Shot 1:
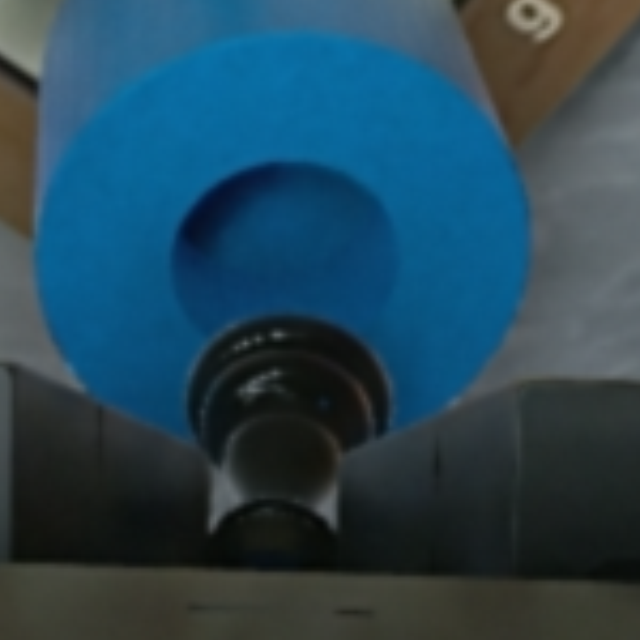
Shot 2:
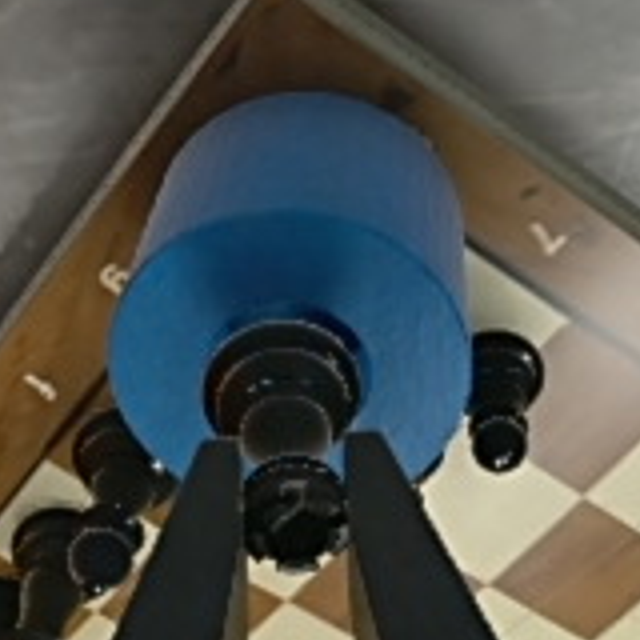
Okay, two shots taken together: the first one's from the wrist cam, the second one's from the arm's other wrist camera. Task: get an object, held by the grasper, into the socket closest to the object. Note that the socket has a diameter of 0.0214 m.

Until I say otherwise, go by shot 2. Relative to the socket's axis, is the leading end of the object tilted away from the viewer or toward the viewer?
away
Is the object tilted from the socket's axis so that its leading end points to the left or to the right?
left
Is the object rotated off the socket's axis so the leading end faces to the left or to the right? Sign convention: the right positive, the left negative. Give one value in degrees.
-8
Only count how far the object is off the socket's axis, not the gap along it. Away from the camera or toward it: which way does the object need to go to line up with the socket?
away
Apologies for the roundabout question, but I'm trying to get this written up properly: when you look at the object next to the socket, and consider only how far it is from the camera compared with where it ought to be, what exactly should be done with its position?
Move it farther from the camera
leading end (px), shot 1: (289, 393)
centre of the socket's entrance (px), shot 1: (285, 263)
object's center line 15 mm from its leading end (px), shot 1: (279, 496)
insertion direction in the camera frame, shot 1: [-0.07, -0.45, 0.89]
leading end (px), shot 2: (280, 385)
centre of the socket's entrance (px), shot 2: (287, 374)
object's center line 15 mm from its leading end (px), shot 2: (288, 458)
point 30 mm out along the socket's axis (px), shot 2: (263, 527)
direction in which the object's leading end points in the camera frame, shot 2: [-0.06, -0.35, 0.93]
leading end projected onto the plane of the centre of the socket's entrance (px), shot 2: (289, 331)
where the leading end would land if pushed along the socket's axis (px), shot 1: (278, 323)
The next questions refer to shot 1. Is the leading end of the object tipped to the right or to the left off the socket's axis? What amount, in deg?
right, 9°
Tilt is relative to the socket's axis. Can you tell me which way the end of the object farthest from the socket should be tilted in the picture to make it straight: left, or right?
Right
